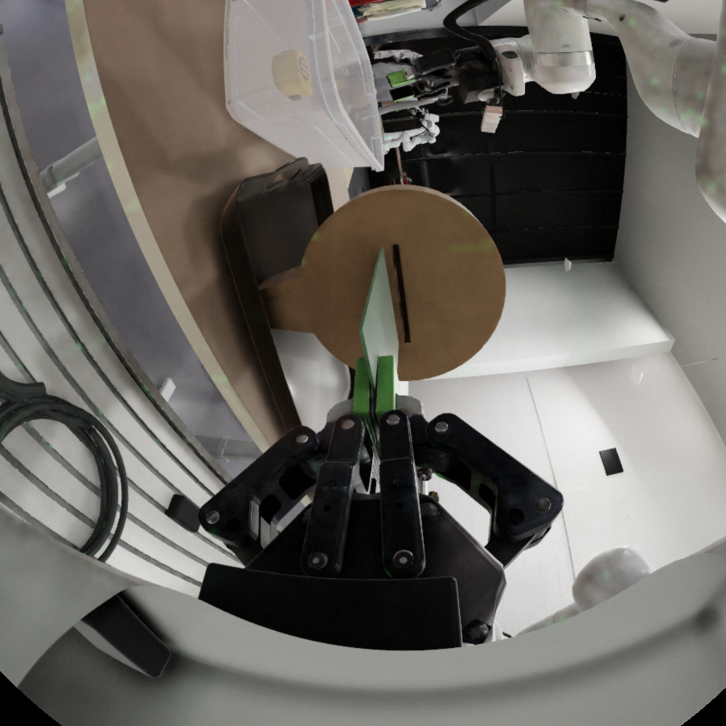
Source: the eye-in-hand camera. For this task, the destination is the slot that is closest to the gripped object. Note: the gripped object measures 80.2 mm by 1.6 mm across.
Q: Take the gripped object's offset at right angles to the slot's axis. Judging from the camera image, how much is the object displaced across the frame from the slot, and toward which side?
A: 8 mm toward the left
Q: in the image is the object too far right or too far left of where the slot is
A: too far left
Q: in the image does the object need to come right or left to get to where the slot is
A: right
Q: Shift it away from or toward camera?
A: Away
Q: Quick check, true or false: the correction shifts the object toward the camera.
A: False
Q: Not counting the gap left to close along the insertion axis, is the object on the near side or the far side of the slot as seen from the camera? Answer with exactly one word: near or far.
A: near
